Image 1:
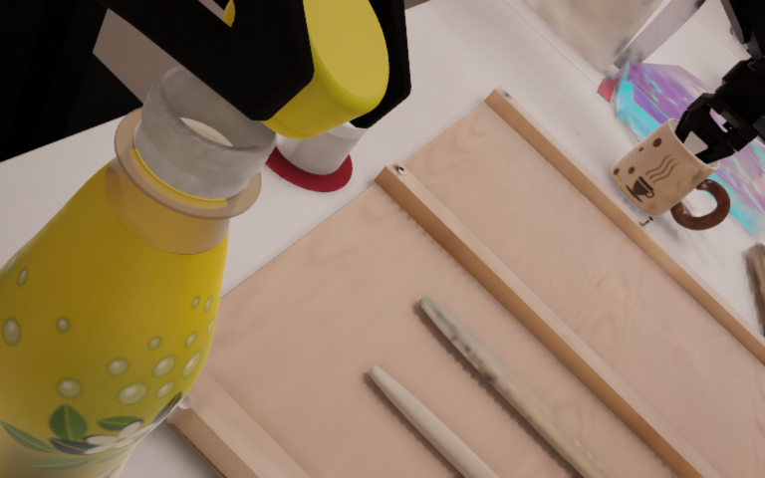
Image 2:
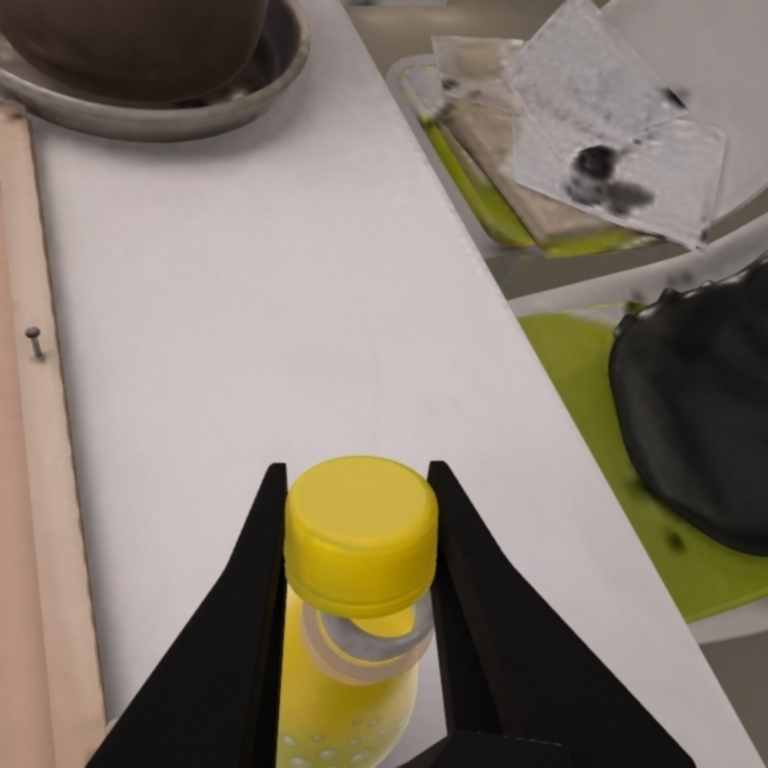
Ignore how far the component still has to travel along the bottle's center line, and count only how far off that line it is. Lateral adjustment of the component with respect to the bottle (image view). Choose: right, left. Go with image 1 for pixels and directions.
Left

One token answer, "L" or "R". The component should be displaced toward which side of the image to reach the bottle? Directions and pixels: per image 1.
L

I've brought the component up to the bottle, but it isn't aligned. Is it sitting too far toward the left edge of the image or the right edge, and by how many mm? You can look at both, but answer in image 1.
The right edge, 6.0 mm

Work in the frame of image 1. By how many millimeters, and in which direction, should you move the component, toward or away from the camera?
5.9 mm toward the camera

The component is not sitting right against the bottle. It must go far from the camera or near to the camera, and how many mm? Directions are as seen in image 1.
Near to the camera, by 5.9 mm.

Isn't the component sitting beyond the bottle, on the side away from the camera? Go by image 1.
Yes

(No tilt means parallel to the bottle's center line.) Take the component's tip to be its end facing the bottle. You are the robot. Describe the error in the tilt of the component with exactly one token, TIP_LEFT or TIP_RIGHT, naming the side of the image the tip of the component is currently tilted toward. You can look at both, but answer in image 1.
TIP_LEFT

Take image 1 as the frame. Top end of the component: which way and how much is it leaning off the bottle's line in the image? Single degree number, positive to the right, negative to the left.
26°

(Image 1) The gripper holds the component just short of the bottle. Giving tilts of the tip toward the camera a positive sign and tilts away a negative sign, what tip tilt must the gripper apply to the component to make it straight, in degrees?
+12°
